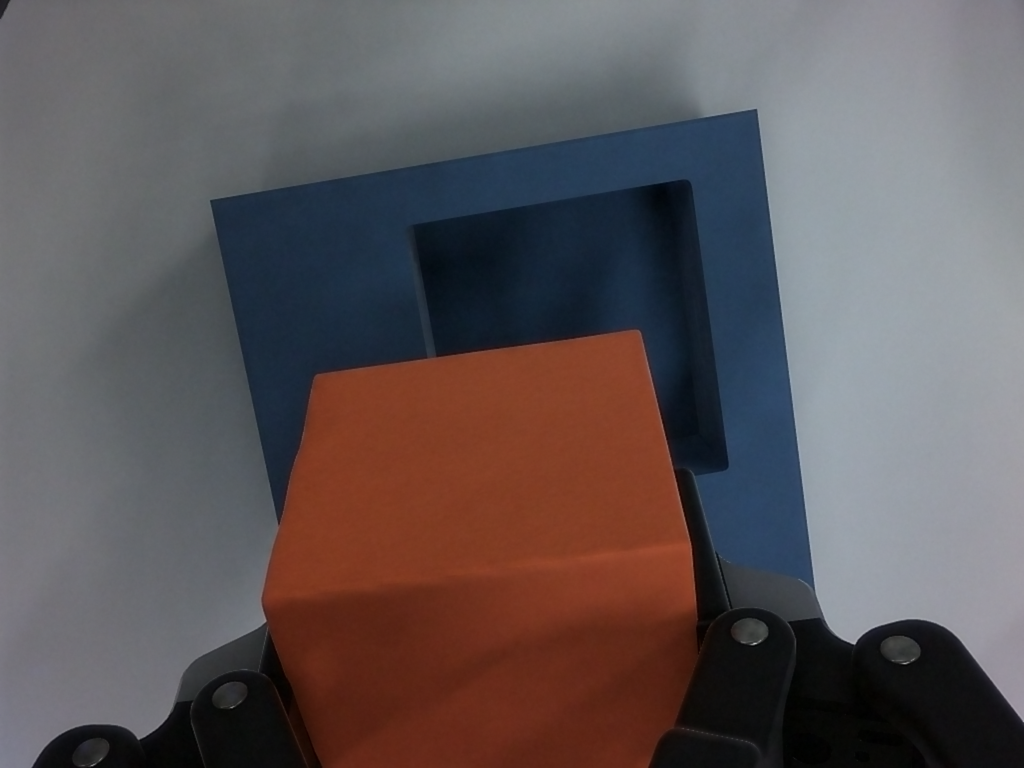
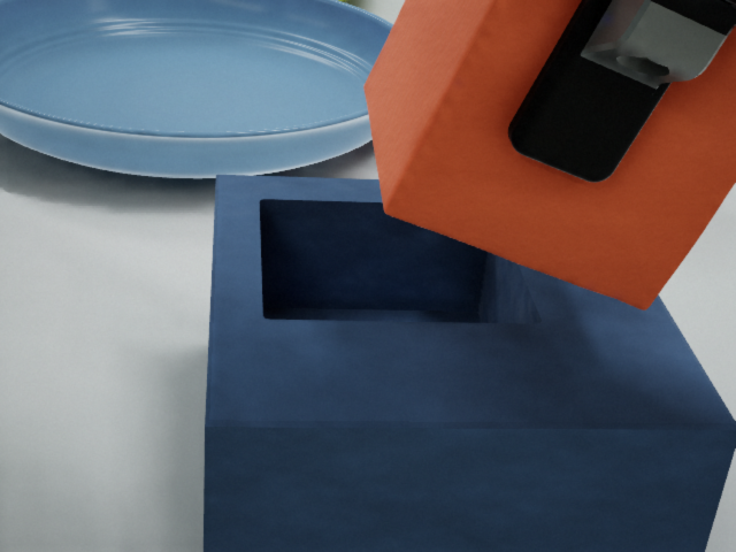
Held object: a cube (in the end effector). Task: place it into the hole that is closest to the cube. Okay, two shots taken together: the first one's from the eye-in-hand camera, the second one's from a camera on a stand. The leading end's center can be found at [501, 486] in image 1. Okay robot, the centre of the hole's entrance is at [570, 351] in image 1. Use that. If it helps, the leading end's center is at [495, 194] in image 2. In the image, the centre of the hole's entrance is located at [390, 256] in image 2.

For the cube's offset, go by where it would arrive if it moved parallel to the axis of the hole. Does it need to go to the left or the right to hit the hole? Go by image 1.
right

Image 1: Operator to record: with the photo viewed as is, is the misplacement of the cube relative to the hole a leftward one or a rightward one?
Leftward

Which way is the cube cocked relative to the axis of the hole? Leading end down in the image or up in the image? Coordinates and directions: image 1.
Up

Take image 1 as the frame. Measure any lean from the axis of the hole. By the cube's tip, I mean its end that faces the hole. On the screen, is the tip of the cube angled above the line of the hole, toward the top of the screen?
Yes

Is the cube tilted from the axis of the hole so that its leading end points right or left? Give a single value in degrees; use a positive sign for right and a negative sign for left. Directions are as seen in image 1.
0

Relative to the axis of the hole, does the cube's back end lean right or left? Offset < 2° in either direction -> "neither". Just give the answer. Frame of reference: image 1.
neither

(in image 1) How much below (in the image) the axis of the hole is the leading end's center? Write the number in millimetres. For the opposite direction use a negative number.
22.1

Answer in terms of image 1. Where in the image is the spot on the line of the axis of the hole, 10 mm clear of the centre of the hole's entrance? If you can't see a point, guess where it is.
[574, 358]

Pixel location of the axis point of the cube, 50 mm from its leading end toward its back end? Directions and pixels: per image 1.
[507, 678]

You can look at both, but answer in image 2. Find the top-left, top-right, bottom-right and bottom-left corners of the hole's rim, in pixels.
[259, 198], [493, 205], [543, 323], [263, 319]

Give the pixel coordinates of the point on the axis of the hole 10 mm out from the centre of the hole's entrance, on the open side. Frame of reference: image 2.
[393, 220]

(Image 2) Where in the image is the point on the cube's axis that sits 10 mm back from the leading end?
[517, 157]

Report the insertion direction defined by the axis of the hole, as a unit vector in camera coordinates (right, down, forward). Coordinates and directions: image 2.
[-0.08, 0.87, 0.49]

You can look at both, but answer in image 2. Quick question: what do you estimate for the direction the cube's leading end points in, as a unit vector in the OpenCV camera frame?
[-0.43, 0.77, 0.47]

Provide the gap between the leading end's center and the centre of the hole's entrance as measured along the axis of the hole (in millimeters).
26.8 mm

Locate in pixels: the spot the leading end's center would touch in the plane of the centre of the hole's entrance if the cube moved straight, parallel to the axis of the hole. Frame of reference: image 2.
[480, 297]

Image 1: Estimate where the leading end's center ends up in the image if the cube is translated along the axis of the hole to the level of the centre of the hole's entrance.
[498, 452]
